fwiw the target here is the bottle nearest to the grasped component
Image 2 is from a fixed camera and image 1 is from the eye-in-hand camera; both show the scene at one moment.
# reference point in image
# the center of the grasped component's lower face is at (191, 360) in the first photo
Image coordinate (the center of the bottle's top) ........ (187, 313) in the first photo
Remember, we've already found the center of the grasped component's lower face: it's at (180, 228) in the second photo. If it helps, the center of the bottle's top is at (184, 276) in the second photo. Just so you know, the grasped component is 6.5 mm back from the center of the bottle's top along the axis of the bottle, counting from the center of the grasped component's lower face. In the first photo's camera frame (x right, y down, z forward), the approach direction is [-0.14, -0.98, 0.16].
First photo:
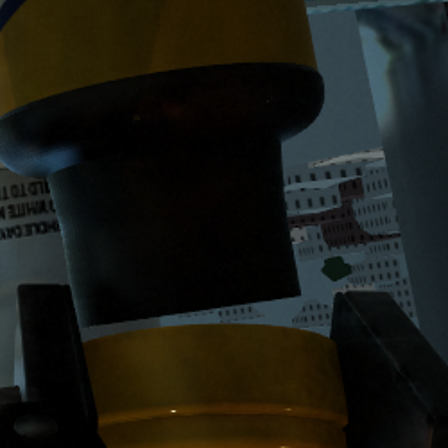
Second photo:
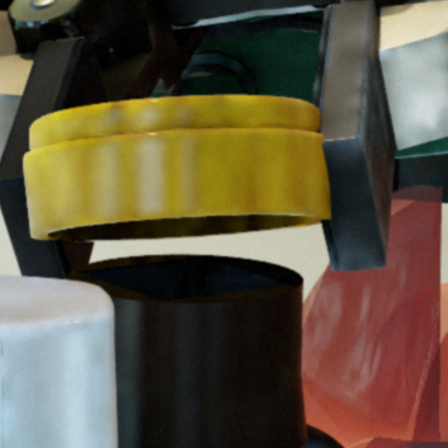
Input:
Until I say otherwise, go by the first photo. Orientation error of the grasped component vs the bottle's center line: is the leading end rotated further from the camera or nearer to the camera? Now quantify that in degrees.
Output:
Further, 15°

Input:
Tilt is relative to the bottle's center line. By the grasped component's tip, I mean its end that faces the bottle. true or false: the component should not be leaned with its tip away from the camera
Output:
true

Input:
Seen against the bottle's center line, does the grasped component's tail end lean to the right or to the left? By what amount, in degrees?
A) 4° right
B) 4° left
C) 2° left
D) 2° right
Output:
B

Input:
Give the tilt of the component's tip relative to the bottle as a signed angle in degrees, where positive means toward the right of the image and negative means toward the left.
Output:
+4°

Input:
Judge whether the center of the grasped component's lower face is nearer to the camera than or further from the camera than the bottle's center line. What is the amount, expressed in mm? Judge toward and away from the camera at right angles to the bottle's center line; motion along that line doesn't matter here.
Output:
Nearer, 0.2 mm

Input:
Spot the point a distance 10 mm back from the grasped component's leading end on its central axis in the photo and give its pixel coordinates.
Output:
(197, 433)

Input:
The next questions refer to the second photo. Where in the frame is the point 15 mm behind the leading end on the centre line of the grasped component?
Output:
(174, 115)

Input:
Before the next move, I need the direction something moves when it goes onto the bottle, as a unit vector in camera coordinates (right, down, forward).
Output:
[0.00, 0.98, 0.20]

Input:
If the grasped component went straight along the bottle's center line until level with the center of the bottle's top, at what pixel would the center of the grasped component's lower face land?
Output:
(180, 276)

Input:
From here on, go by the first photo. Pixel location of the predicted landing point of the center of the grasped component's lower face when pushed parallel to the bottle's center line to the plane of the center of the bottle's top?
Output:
(183, 313)
